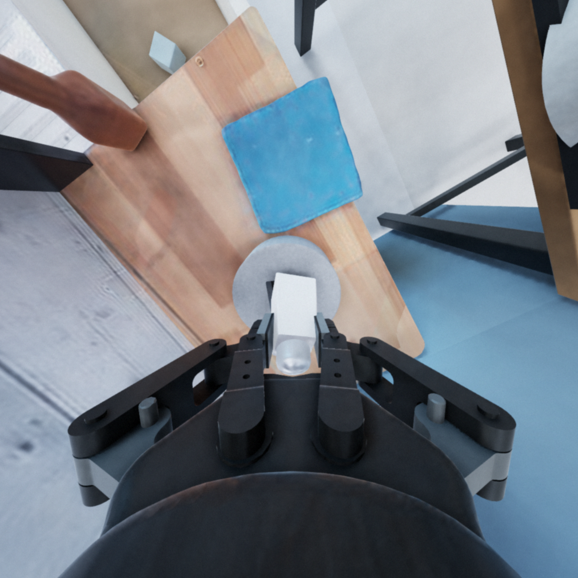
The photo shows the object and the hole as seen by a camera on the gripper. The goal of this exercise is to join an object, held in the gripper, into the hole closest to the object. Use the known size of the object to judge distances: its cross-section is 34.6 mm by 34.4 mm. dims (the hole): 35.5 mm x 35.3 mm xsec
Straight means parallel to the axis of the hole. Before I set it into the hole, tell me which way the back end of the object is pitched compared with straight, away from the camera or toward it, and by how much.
Away from the camera by 18°
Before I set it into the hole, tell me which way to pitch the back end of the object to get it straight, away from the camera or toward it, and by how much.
Toward the camera by 18°
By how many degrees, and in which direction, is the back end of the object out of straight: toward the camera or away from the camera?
18°, away from the camera
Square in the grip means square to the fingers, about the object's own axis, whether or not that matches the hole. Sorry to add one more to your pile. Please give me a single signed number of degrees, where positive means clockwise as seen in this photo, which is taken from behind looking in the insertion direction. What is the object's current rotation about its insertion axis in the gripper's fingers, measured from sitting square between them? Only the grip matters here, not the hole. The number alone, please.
12
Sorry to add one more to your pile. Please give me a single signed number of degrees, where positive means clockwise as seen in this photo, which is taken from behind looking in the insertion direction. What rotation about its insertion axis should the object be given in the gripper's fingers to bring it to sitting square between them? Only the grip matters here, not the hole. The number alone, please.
-12
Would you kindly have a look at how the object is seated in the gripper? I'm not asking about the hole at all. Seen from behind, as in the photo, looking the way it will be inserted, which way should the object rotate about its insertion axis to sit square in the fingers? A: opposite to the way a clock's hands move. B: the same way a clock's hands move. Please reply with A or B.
A
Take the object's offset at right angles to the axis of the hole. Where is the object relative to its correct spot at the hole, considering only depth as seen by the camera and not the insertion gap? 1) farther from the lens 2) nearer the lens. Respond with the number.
2
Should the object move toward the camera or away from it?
away
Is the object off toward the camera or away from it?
toward
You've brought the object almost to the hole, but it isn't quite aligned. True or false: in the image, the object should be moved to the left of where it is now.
True
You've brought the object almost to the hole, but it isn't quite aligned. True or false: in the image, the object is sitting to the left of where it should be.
False
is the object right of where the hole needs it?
yes
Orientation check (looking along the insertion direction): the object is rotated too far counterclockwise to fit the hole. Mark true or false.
False
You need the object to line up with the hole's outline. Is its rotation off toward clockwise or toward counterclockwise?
It's off toward clockwise.
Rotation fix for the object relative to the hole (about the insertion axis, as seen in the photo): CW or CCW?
CCW
